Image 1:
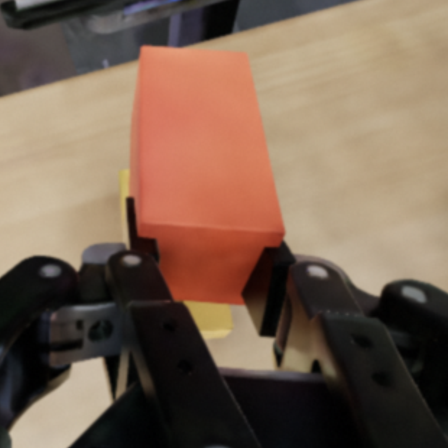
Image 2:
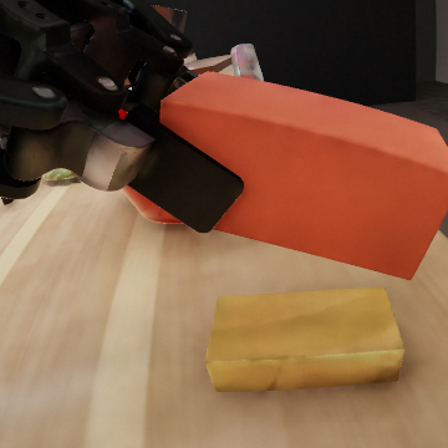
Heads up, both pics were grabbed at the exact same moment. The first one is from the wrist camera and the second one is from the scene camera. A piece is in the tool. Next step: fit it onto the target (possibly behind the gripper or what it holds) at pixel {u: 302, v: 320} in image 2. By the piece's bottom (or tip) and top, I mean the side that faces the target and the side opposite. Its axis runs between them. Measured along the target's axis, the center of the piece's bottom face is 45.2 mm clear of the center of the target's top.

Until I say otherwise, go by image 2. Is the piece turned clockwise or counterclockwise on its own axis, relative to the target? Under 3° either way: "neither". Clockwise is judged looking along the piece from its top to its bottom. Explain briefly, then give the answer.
Across its bottom, its midline runs from x=178, y=189 to x=405, y=246
Matched to the target, that would run from x=173, y=198 to x=402, y=236
So it's rolled about 8° clockwise
So: Clockwise
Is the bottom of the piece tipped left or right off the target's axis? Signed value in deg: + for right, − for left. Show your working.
Bottom at x=292, y=215
30 mm back along its center line: x=313, y=129
If it were straight, that would be at x=283, y=124
The difference has a component of 28.8 px right
At about 3.54 px/mm, that's 28.8 / 3.54 = 8.1 mm
Its top leans asin(8.1 / 30) = 16° that way, so its bottom points left
So: -16
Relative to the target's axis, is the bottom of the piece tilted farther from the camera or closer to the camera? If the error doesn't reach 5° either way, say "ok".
Farther
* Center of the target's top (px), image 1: x=171, y=242
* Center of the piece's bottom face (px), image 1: x=182, y=201
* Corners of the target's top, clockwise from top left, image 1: x=117, y=168, x=203, y=160, x=235, y=329, x=135, y=337
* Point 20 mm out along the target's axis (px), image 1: x=175, y=225
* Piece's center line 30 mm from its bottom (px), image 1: x=197, y=139
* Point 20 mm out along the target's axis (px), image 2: x=299, y=279
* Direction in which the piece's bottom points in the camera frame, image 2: [-0.19, 0.71, 0.68]
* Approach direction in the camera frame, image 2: [0.09, 0.79, 0.60]
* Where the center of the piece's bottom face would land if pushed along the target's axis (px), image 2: x=301, y=320
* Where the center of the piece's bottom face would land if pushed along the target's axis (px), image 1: x=171, y=243
